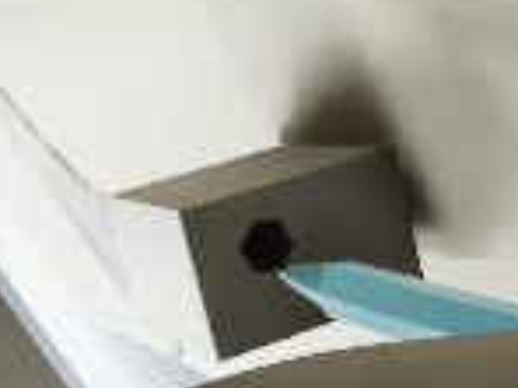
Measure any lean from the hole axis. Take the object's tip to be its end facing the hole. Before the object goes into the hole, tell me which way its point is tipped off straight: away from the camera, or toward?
Toward
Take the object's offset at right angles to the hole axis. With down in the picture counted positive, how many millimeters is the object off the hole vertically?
3.1 mm
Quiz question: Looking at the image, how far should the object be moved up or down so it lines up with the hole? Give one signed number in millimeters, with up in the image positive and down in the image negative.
+3.1 mm
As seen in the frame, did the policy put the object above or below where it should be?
Below
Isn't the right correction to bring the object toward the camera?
No
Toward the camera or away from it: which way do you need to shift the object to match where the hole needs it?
Away
